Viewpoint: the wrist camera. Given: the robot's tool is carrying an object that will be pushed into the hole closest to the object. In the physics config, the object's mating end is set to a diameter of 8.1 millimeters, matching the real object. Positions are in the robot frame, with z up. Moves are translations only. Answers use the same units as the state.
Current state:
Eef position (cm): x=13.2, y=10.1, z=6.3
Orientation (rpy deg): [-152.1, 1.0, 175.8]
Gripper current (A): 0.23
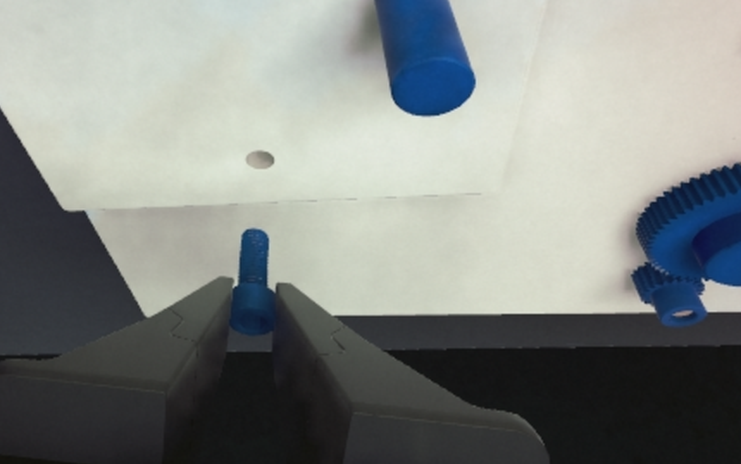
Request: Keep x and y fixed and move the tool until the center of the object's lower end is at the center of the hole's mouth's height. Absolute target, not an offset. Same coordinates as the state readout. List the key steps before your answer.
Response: Now at x=13.2, y=10.1, z=6.3
Move by x=0.0, y=0.0, z=-2.8
x: 13.2 + 0.0 = 13.2
y: 10.1 + 0.0 = 10.1
z: 6.3 - 2.8 = 3.5
Answer: x=13.2, y=10.1, z=3.5
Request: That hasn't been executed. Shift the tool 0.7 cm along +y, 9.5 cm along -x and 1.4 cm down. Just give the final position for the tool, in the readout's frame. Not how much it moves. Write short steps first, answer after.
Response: Now at x=13.2, y=10.1, z=6.3
Move by x=-9.5, y=0.7, z=-1.4
x: 13.2 - 9.5 = 3.7
y: 10.1 + 0.7 = 10.8
z: 6.3 - 1.4 = 4.9
Answer: x=3.7, y=10.8, z=4.9
